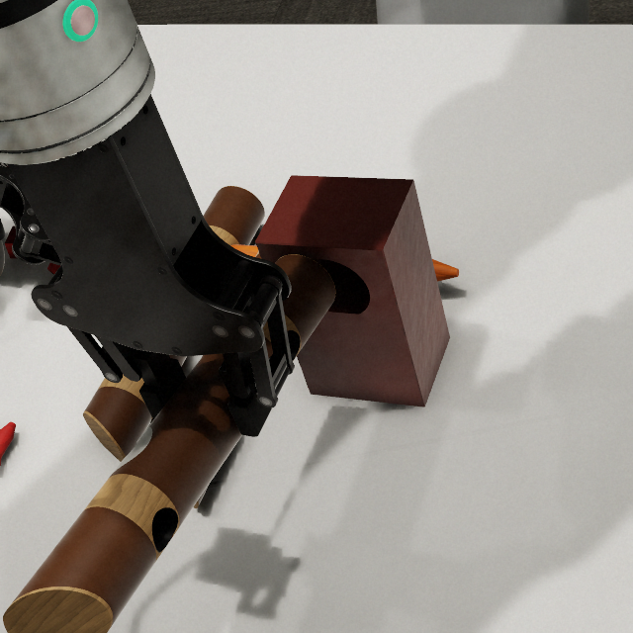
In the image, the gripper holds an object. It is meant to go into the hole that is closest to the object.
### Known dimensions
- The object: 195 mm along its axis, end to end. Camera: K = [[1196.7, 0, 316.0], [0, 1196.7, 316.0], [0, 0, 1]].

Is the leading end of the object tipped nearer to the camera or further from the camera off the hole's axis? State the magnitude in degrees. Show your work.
If it were straight, the object would be seen about 50° from end-on
It's seen about 45° from end-on
Its tail end leans 50 - 45 = 5° nearer to the camera, so its leading end points further from the camera
Answer: 5° further

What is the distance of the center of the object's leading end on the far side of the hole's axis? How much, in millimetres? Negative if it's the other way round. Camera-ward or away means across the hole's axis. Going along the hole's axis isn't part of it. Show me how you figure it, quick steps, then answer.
Leading end at (303, 283), hole at (332, 288)
Gap along the axis ≈ 4.9 mm
Pushed straight in, it lands at (307, 275)
Its miss has a component of 0.9 px nearer to the camera
Scale that way ≈ 1.5 px/mm
Offset = 0.9 / 1.5 = 0.6 mm
Answer: -0.6

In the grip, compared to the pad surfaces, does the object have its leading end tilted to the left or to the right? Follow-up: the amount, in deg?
0°

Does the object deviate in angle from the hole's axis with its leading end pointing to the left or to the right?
Right

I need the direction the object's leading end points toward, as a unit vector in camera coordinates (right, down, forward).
[0.41, -0.59, 0.70]
